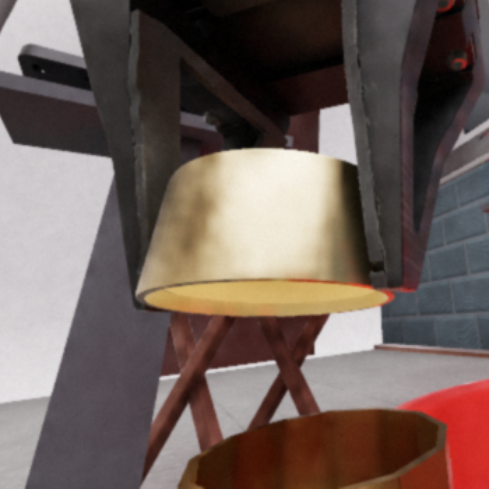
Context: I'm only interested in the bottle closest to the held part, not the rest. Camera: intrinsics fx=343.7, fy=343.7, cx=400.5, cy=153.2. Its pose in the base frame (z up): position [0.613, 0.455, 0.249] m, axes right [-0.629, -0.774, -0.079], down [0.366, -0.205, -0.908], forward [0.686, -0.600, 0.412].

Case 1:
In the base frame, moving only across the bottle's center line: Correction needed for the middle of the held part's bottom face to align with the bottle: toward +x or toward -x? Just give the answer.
-x

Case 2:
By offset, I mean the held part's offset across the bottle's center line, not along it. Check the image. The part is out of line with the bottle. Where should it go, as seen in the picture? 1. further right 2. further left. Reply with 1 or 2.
1

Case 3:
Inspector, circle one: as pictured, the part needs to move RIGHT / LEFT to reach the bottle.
Right

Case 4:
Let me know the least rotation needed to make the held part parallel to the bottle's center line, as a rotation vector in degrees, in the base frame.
[-5, -4, 0]

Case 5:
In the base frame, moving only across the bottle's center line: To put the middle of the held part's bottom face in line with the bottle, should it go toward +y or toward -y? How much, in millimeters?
-y, 6.1 mm

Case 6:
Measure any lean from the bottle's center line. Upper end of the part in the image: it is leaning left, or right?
right

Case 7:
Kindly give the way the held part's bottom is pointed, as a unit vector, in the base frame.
[-0.06, 0.09, -0.99]

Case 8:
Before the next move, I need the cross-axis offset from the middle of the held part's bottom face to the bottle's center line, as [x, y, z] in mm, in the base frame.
[-8.6, -6.1, 0.0]

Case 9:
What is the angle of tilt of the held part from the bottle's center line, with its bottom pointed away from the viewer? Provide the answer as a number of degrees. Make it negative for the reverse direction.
-6

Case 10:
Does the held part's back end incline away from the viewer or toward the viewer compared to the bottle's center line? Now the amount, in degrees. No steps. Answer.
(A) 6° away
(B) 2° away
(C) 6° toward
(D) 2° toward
A

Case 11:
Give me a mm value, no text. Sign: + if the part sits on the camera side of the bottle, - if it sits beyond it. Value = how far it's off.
-5.3

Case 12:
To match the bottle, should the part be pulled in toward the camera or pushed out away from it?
Pulled in
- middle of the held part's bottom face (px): [277, 303]
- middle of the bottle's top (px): [324, 440]
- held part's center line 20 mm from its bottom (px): [289, 209]
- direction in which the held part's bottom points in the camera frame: [0.05, 0.86, -0.51]
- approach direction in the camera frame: [0.08, 0.91, -0.41]
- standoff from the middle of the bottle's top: 22.0 mm
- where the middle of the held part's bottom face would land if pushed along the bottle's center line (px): [268, 440]
